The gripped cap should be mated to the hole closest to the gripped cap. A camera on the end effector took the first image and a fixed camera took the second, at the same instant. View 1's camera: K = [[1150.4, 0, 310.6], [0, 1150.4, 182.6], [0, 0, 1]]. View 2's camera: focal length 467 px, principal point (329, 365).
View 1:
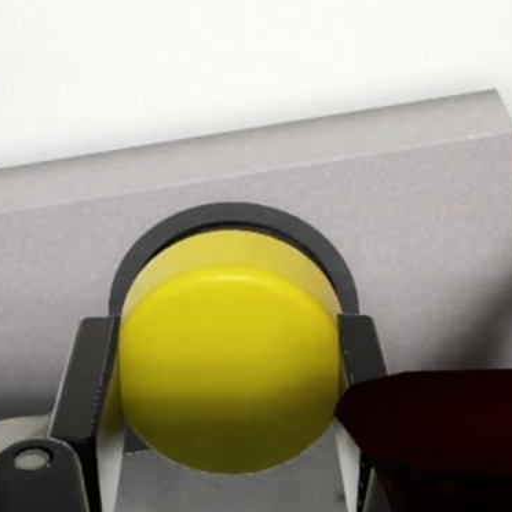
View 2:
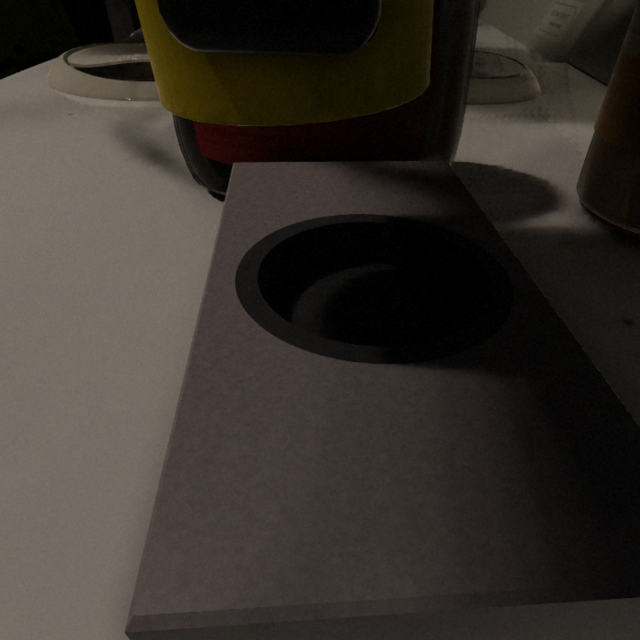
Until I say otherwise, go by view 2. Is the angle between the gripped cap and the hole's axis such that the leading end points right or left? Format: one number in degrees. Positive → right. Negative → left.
3.7

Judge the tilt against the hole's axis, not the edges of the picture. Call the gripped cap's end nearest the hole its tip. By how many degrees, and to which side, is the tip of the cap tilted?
3.7° to the right

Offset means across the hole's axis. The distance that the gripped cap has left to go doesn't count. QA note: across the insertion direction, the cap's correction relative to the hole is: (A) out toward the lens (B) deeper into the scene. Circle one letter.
A

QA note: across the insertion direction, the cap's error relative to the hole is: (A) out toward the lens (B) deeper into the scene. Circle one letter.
B

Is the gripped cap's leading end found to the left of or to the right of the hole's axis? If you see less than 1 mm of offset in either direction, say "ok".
Left

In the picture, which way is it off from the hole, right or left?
left

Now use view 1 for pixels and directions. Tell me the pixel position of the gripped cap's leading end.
(232, 332)

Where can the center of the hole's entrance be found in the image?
(234, 315)

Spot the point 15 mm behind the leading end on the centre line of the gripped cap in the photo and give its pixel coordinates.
(227, 374)

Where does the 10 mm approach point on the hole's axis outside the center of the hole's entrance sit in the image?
(232, 340)

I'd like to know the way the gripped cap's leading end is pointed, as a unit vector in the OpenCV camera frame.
[-0.01, -0.34, 0.94]

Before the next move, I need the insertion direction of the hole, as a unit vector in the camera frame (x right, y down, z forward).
[-0.02, -0.40, 0.92]

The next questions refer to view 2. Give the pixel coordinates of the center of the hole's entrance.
(372, 272)

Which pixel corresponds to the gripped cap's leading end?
(295, 86)

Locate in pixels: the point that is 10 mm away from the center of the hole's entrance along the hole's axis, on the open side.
(376, 223)

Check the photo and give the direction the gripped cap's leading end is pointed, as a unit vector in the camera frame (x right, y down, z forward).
[0.05, 0.74, 0.68]

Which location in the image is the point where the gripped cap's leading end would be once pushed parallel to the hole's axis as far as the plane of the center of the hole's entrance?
(300, 265)

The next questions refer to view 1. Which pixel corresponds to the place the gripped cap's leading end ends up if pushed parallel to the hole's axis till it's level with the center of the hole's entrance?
(238, 255)
